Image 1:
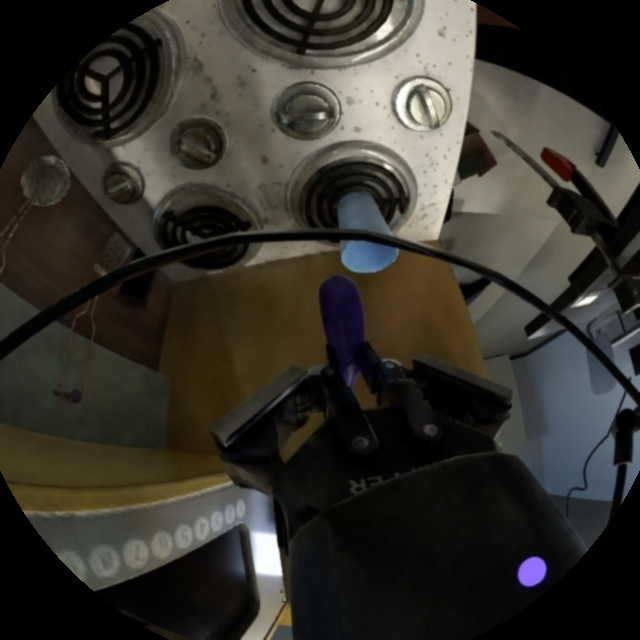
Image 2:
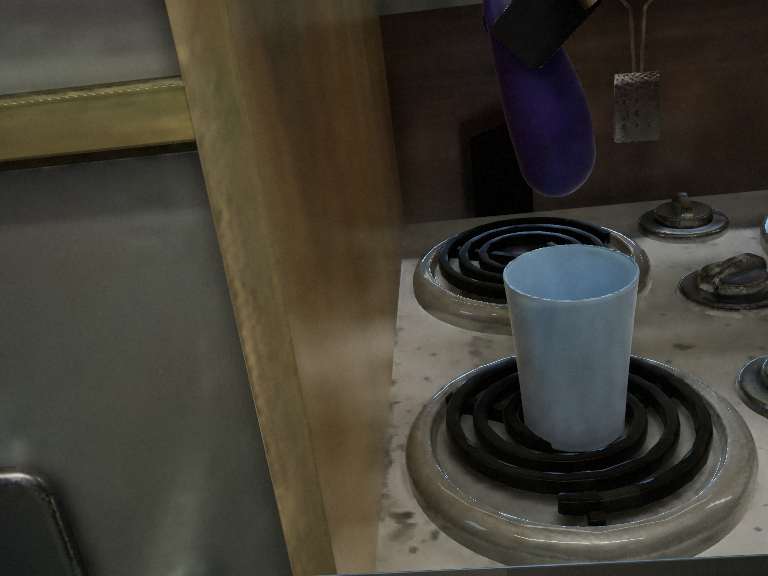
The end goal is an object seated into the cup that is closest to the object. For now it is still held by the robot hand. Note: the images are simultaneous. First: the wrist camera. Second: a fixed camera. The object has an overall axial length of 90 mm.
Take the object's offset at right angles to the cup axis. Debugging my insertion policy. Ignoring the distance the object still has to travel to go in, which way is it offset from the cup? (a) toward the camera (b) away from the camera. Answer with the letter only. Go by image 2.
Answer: b

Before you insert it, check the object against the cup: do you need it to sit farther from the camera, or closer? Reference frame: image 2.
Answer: Closer

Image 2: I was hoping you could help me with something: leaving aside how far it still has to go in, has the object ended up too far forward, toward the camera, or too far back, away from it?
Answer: back

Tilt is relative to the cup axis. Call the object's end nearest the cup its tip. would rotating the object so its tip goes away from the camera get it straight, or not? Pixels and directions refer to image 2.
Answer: no

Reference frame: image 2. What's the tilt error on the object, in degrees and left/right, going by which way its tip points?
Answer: 13° right

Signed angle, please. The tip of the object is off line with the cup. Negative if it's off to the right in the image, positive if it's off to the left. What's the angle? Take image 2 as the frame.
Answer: -13°

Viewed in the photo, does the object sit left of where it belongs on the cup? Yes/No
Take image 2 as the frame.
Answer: Yes

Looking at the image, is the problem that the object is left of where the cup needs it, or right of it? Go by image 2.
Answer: It's left of it.

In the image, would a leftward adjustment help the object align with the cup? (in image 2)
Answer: No
